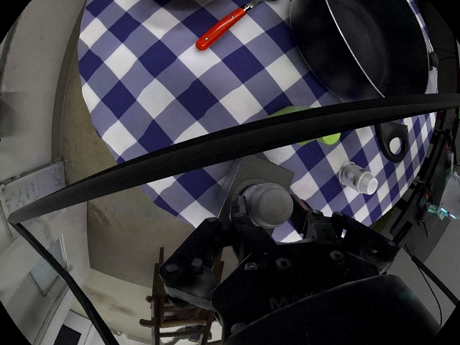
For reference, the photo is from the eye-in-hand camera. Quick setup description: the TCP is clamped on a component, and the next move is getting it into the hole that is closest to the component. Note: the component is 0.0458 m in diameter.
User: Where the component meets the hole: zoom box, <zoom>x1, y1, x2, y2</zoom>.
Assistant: <zoom>210, 160, 310, 260</zoom>
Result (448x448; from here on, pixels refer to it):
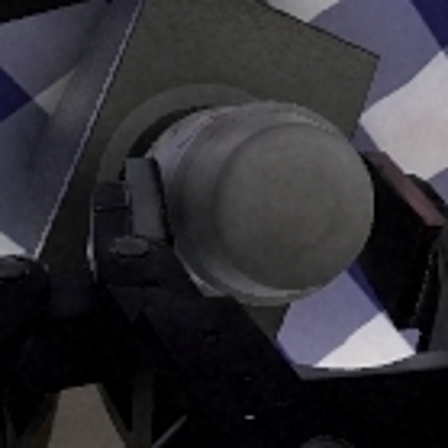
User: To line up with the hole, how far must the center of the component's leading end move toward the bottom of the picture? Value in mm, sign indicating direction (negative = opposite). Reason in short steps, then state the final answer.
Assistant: Leading end at [226, 198], hole at [206, 194]
Gap along the axis ≈ 12.9 mm
Pushed straight in, it lands at [214, 196]
Its miss has a component of 2.4 px toward the bottom of the picture
Scale that way ≈ 3.75 px/mm
Offset = 2.4 / 3.75 = 0.6 mm
Final answer: -0.6
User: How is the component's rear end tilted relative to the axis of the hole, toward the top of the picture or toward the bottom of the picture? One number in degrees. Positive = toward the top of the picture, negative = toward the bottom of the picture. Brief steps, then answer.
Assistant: Leading end at [226, 198]
50 mm back along its center line: [271, 203]
If it were straight, that would be at [294, 208]
The difference has a component of 5.7 px toward the top of the picture
At about 5.23 px/mm, that's 5.7 / 5.23 = 1.1 mm
Its rear end leans asin(1.1 / 50) = 1° that way, so its leading end points toward the bottom of the picture
Final answer: 1
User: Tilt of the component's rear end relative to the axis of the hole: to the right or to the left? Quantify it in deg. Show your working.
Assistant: Leading end at [226, 198]
50 mm back along its center line: [271, 203]
If it were straight, that would be at [294, 208]
The difference has a component of 22.6 px to the left
At about 4.94 px/mm, that's 22.6 / 4.94 = 4.6 mm
Its rear end leans asin(4.6 / 50) = 5° that way, so its leading end points to the right
Final answer: 5° left
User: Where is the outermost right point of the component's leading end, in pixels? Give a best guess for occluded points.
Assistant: [314, 195]
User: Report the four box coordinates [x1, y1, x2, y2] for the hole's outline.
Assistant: [117, 105, 290, 282]
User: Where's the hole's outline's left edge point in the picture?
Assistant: [117, 195]
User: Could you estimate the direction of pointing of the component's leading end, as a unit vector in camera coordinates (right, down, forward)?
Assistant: [0.00, 0.15, 0.99]
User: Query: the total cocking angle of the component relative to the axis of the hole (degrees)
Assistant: 5
